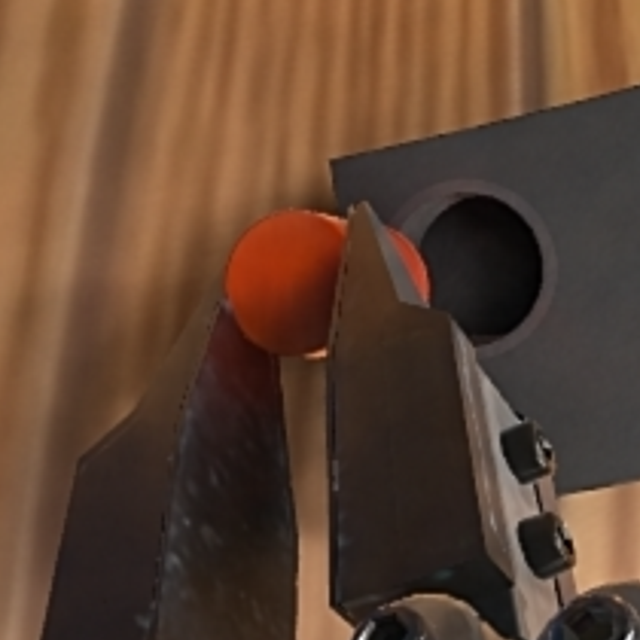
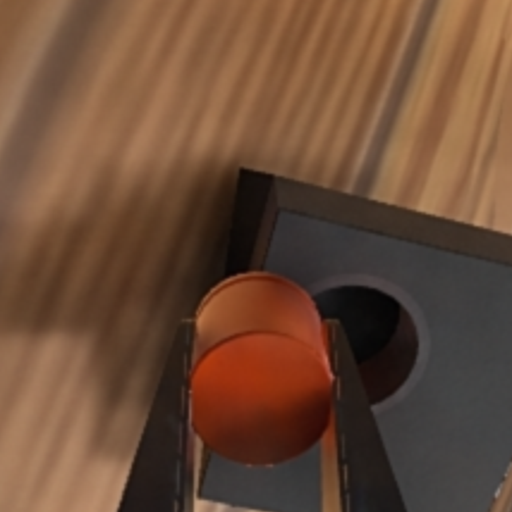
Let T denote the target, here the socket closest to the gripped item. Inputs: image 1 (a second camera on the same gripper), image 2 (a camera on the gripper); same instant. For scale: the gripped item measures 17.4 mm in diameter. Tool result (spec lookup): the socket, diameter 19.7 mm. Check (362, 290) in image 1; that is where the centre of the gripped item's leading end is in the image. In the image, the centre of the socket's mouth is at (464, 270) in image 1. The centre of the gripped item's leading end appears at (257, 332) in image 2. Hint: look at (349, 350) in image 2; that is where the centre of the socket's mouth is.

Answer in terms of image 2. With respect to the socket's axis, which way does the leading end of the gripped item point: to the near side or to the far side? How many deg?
Far side, 5°

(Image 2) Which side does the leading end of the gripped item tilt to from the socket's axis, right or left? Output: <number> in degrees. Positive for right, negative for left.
-1

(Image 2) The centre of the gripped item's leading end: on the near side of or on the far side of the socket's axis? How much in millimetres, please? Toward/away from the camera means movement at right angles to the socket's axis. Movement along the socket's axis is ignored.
Near side, 5.2 mm

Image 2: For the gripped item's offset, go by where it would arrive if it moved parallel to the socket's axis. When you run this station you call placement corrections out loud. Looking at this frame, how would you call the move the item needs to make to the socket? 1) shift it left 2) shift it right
2

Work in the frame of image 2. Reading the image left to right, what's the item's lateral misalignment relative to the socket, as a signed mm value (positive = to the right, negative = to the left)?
-12.2 mm

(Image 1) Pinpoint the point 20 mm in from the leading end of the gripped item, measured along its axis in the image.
(304, 284)

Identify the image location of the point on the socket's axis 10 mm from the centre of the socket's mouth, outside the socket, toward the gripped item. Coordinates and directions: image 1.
(446, 273)

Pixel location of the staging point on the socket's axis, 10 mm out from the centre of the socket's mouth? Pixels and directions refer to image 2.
(358, 383)

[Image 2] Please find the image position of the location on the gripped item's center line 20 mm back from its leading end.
(260, 388)

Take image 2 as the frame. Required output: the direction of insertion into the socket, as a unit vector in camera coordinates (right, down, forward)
[-0.02, -0.18, 0.98]

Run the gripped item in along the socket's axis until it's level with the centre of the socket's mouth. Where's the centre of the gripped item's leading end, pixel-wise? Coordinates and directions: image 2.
(257, 330)

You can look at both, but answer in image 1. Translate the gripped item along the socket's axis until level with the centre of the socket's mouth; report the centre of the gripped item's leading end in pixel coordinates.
(364, 289)
